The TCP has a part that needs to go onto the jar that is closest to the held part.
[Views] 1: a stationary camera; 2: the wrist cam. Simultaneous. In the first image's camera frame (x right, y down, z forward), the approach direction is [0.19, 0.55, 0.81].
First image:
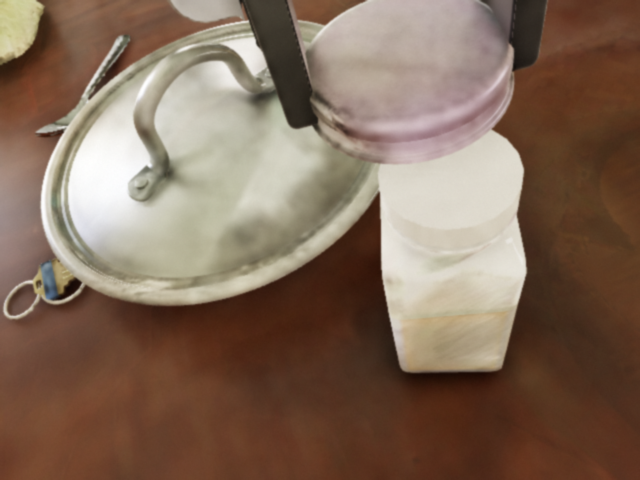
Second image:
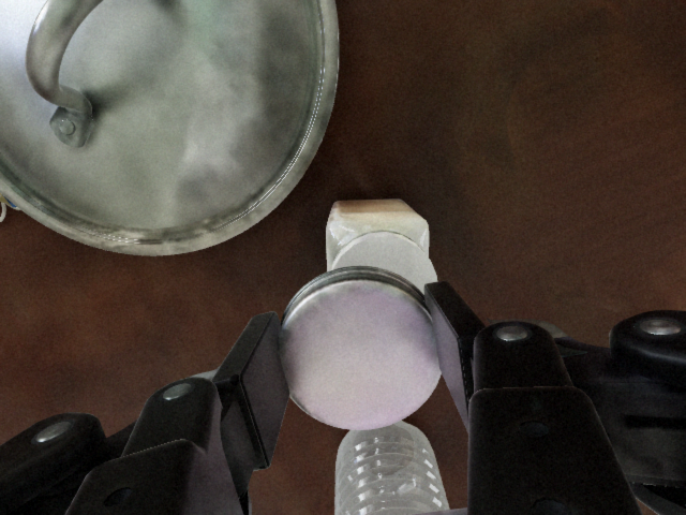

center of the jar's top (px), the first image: [448, 171]
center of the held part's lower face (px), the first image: [406, 89]
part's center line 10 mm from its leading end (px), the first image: [402, 52]
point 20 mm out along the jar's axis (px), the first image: [449, 116]
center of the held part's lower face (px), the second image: [358, 341]
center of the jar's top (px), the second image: [383, 290]
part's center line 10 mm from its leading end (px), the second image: [359, 359]
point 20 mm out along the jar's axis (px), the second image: [389, 311]
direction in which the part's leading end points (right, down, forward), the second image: [0.02, -0.26, 0.96]
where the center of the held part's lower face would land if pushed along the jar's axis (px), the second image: [356, 300]
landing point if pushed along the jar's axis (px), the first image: [413, 184]
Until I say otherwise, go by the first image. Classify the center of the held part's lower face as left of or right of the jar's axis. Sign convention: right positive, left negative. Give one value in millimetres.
-9.6
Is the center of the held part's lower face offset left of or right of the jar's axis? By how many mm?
9.6 mm left
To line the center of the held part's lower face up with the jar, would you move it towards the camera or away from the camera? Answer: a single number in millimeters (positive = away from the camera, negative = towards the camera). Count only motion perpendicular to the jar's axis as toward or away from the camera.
4.0
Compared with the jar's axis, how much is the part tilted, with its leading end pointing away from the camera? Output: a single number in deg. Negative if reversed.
1
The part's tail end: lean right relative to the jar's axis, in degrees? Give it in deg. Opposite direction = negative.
-1
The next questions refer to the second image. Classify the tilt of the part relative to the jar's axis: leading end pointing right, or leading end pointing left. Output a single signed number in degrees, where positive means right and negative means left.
1
